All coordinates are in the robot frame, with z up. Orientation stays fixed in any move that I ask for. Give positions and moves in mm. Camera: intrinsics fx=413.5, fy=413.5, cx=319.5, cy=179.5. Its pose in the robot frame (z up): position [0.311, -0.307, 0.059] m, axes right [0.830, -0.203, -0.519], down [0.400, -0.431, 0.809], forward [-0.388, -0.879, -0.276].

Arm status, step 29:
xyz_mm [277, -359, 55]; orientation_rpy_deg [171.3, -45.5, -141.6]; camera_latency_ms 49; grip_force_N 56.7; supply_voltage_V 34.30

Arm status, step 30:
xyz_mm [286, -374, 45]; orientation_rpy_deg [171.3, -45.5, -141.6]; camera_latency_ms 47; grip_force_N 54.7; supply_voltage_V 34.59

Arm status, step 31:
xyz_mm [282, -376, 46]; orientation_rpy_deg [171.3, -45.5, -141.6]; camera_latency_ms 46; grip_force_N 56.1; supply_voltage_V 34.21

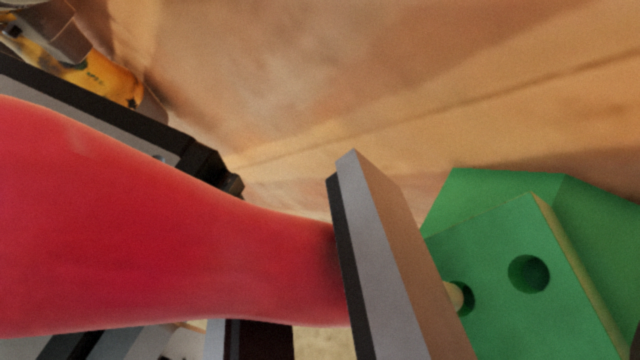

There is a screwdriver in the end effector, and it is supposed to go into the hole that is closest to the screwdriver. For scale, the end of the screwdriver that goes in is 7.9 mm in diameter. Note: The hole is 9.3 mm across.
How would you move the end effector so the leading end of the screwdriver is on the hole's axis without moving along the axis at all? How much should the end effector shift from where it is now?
[2, 1, 0]
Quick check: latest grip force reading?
56.1 N
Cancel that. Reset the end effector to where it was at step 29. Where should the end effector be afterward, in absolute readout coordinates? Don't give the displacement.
[277, -359, 55]
